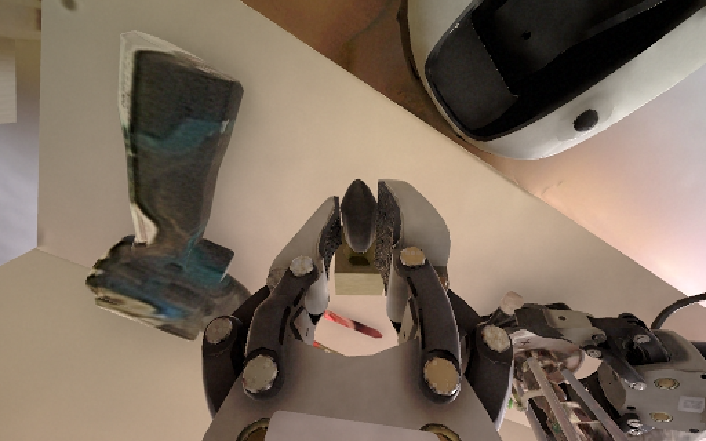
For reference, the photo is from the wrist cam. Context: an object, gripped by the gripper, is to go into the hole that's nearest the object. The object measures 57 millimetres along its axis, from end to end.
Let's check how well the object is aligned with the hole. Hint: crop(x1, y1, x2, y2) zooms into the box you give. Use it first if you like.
crop(260, 160, 400, 300)
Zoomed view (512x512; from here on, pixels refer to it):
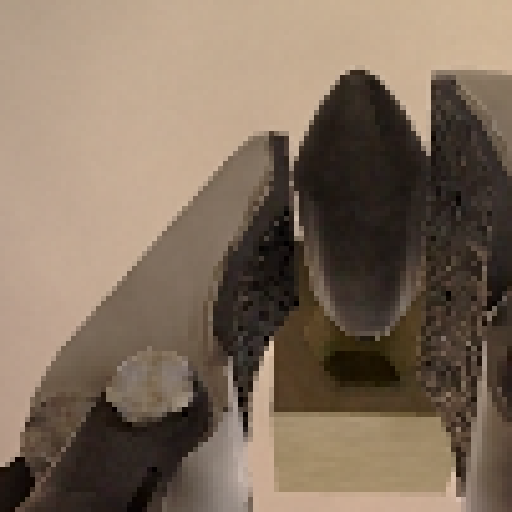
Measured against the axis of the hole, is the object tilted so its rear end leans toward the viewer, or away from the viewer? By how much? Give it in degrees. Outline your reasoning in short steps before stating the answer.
If it were straight, the object would be seen about 25° from end-on
It's seen about 34° from end-on
Its rear end leans 34 - 25 = 9° away from the viewer, so its leading end points toward the viewer
Answer: 9° away
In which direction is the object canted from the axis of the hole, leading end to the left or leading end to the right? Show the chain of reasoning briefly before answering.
Leading end at x=367, y=329
50 mm back along its center line: x=359, y=116
If it were straight, that would be at x=391, y=162
The difference has a component of 38.3 px to the left
At about 7.72 px/mm, that's 38.3 / 7.72 = 5.0 mm
Its rear end leans asin(5.0 / 50) = 6° that way, so its leading end points to the right
Answer: right
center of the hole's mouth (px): x=366, y=333
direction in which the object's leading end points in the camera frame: [0.04, 0.65, 0.76]
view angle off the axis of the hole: 25°
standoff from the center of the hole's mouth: 2.7 mm
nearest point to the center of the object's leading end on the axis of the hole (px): x=367, y=326
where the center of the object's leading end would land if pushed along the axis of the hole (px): x=366, y=335
